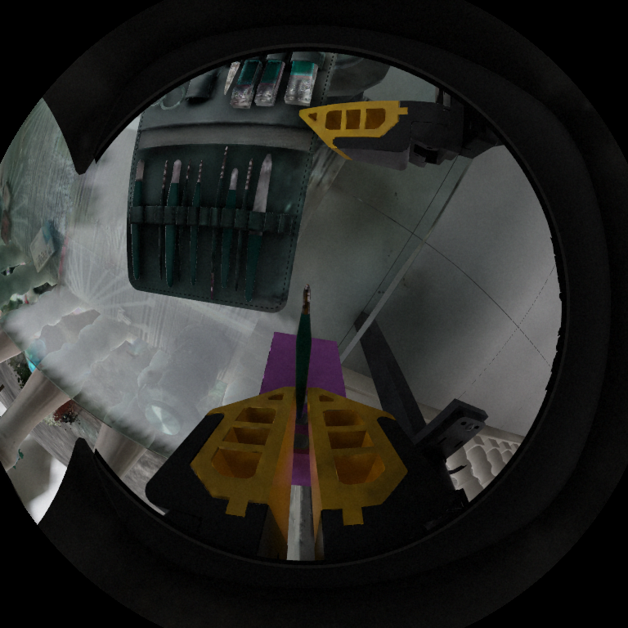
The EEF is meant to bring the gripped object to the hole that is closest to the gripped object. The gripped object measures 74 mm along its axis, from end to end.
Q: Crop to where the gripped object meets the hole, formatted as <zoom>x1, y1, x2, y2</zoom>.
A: <zoom>240, 370, 340, 470</zoom>
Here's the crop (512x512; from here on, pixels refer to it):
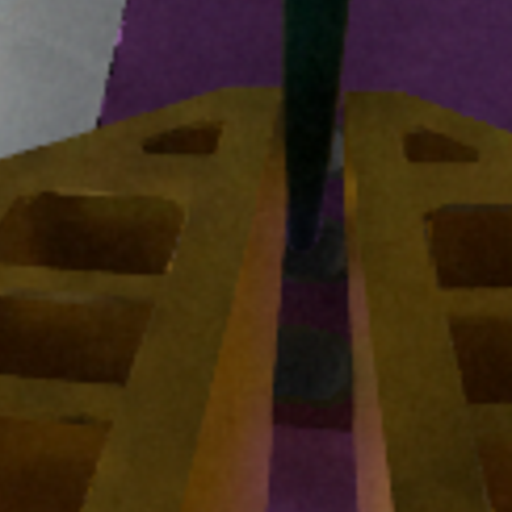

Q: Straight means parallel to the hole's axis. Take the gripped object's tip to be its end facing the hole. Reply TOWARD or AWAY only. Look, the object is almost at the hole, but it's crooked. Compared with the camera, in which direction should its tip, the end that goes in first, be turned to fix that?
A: TOWARD

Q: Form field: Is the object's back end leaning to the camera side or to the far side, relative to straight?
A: The back end leans 14° to the camera side.

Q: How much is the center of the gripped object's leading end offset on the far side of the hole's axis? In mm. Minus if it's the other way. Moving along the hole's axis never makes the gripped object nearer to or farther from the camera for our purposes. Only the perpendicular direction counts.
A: -1.9

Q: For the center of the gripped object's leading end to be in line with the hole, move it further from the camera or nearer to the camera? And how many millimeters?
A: 1.9 mm further

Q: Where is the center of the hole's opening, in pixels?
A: (301, 246)

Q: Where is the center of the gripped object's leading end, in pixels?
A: (301, 247)

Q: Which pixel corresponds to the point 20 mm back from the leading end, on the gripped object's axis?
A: (308, 140)

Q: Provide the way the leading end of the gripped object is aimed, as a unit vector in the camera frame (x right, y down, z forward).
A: [-0.08, 0.78, 0.63]

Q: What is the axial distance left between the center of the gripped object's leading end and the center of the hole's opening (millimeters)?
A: 2.2

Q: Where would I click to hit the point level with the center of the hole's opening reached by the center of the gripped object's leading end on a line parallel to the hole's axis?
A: (298, 261)

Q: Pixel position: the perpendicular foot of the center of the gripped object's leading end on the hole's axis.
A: (304, 233)
